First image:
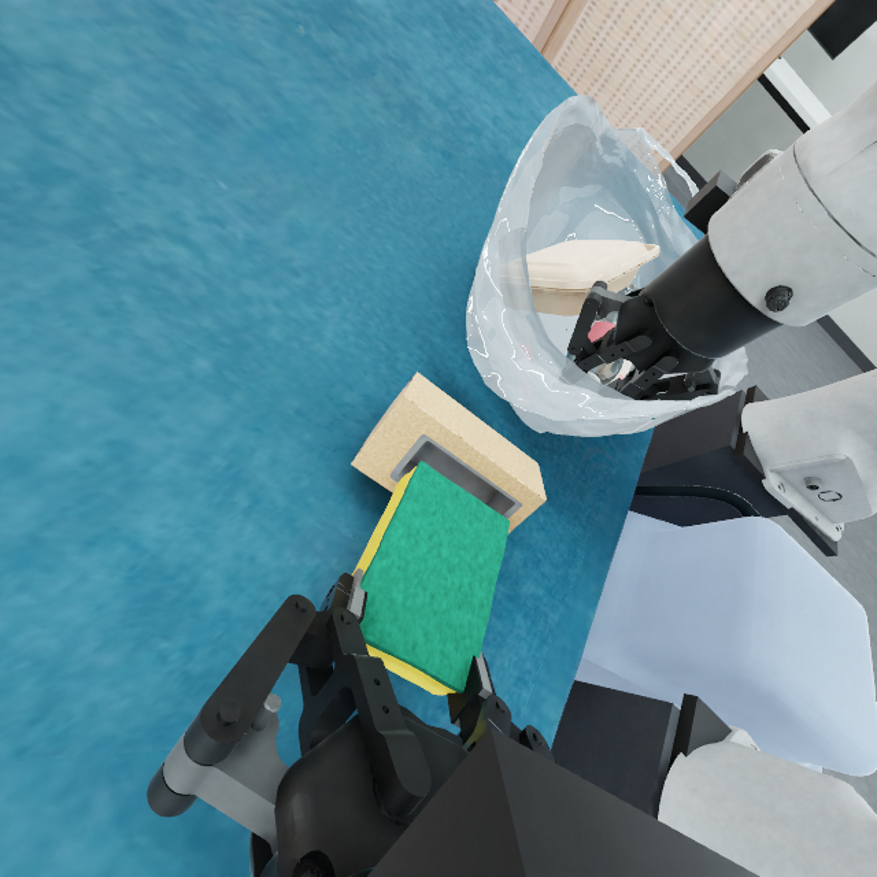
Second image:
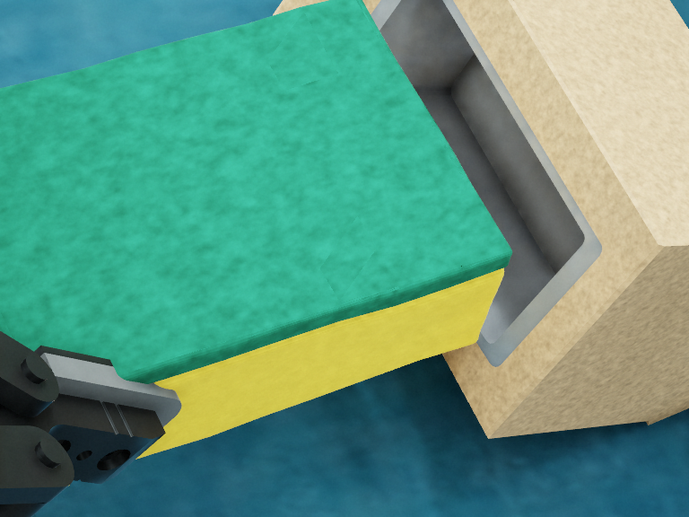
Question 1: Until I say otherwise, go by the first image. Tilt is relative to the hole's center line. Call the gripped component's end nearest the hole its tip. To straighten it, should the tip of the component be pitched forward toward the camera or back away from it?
The tip should be pitched back away from the camera.
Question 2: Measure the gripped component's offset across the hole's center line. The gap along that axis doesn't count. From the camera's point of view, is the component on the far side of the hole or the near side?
The far side
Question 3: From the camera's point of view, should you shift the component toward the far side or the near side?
The near side
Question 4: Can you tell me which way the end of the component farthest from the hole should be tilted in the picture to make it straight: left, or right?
Right
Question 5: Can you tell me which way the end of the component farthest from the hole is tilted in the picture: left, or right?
Left
